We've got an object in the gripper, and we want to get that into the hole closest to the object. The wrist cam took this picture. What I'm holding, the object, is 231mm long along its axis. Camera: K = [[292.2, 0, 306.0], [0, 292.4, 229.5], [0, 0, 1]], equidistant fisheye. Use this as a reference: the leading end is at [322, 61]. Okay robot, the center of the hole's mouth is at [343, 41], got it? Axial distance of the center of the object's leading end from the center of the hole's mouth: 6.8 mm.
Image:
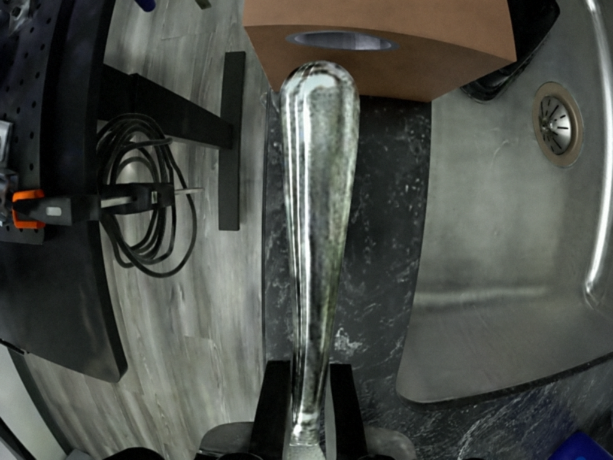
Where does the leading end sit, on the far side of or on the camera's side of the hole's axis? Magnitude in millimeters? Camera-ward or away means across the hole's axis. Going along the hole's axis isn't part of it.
Far side, 0.6 mm
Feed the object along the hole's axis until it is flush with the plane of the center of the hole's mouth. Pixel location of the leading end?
[322, 41]
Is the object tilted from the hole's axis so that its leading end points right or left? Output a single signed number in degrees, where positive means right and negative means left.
0
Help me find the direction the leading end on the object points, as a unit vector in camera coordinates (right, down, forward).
[0.04, -0.99, -0.12]
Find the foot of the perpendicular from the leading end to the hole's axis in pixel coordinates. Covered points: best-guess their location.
[343, 61]
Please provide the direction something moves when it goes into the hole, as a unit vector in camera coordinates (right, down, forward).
[0.03, -0.98, -0.21]
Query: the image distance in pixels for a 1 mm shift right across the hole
3.5
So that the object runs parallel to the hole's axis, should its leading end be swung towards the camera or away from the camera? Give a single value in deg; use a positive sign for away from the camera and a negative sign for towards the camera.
-5
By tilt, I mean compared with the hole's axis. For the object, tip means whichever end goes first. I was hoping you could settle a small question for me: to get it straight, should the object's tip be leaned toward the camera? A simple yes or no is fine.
Yes
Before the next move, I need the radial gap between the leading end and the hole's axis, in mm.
6.1 mm
